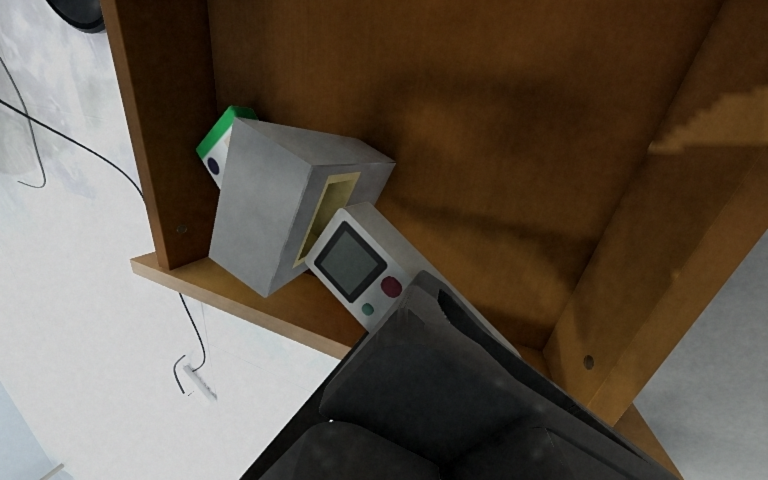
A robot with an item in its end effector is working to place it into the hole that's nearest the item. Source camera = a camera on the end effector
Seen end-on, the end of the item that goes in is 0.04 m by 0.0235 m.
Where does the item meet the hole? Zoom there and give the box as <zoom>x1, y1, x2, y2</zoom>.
<zoom>220, 120, 450, 350</zoom>
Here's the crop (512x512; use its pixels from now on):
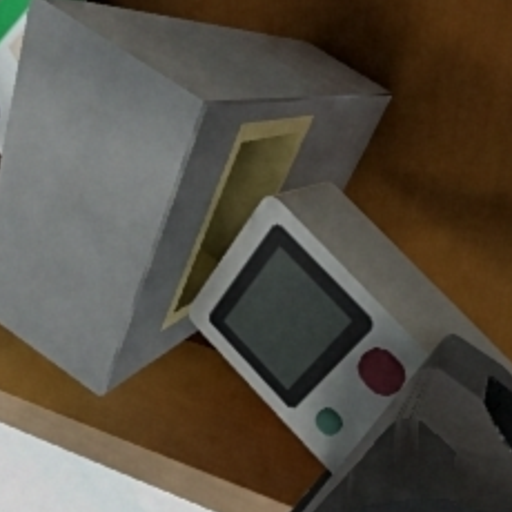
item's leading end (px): (255, 244)
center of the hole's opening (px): (239, 220)
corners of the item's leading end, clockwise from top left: (267, 191), (325, 177), (247, 283), (185, 312)
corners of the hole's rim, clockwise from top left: (241, 142), (303, 131), (238, 274), (173, 313)
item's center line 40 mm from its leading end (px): (374, 368)
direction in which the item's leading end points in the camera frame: [-0.70, -0.71, 0.12]
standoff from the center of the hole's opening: 6 mm
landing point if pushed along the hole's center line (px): (235, 231)
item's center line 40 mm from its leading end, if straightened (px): (398, 339)

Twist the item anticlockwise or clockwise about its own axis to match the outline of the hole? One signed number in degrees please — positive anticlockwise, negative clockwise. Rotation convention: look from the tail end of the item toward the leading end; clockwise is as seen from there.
-2

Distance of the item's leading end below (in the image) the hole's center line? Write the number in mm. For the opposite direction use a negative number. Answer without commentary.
3

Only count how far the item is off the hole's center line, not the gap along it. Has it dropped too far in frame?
Yes

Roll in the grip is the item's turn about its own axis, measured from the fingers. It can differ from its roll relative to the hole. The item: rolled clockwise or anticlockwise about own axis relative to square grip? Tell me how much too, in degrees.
anticlockwise, 8°

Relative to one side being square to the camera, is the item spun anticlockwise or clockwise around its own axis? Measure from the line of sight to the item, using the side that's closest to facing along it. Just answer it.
anticlockwise

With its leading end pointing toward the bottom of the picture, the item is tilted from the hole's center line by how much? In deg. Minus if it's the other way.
-12

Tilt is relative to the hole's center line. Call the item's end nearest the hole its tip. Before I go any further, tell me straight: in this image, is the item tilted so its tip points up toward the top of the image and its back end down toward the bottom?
Yes
